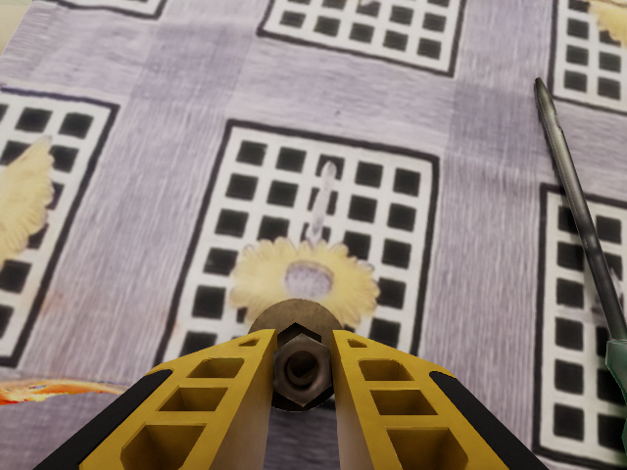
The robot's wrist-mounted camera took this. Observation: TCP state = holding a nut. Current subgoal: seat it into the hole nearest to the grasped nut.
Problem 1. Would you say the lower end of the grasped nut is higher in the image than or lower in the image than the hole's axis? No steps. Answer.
Lower
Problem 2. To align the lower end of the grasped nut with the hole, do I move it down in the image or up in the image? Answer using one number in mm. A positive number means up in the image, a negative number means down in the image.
3
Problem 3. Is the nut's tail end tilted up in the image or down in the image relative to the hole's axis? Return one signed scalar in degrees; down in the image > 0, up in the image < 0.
-7
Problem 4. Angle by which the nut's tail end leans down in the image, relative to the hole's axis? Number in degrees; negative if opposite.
-7
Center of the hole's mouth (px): (296, 353)
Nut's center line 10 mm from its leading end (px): (301, 368)
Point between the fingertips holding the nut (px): (302, 341)
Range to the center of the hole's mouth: 10.8 cm
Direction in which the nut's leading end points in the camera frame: [-0.02, 0.32, 0.95]
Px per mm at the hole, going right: 2.7
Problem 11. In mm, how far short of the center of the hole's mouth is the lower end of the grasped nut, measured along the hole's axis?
Hard to tell from nearly end-on: probably 0 to 8 mm. A look from the side would settle it.
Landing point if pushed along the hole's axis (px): (302, 362)
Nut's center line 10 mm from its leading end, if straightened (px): (302, 372)
